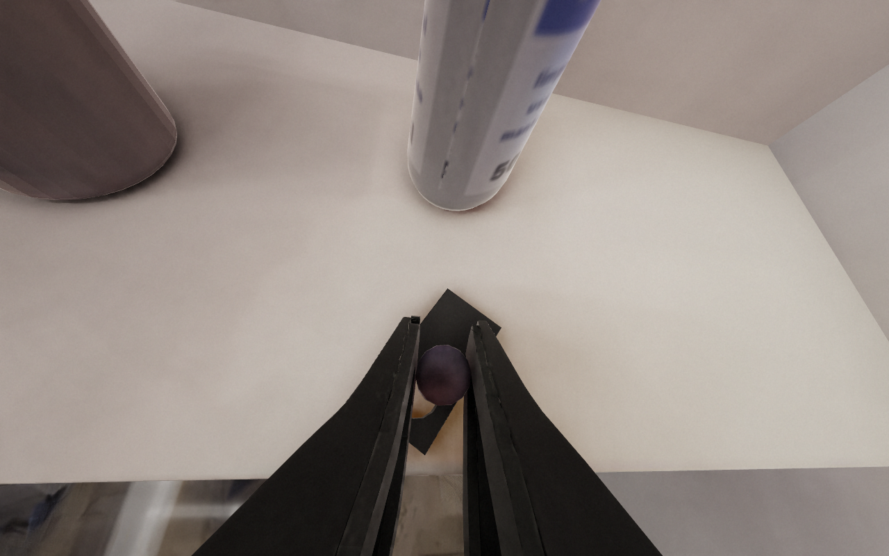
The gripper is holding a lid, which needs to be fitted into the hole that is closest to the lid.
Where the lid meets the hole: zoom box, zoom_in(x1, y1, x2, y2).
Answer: zoom_in(370, 310, 520, 460)
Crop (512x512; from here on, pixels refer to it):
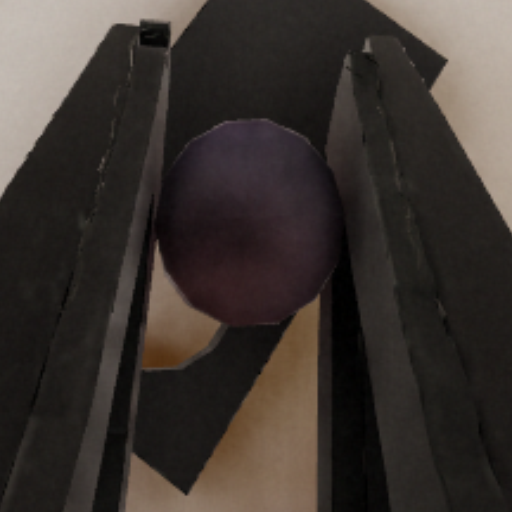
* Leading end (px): (233, 235)
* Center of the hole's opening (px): (163, 279)
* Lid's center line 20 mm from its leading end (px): (242, 226)
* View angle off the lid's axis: 3°
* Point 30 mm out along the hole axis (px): (204, 264)
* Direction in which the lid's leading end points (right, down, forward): [-0.06, 0.37, 0.93]
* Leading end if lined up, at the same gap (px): (171, 276)
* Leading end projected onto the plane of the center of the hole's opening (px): (221, 241)

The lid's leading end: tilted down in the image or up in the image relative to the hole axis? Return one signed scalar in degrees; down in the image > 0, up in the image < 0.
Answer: -2

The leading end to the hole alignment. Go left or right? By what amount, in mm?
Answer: 6.5 mm left

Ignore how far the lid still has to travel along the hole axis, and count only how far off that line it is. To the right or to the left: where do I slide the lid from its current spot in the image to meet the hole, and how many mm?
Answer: To the left, 6.5 mm

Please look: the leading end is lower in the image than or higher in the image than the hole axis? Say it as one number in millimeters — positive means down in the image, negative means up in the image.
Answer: -4.0

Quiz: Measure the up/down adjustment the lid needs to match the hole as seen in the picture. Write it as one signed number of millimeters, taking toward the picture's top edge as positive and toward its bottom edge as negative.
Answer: -4.0 mm

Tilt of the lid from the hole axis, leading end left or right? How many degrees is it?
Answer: 8° right

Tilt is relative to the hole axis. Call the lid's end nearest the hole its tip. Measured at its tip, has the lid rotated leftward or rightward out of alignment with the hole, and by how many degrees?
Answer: Rightward, 8°
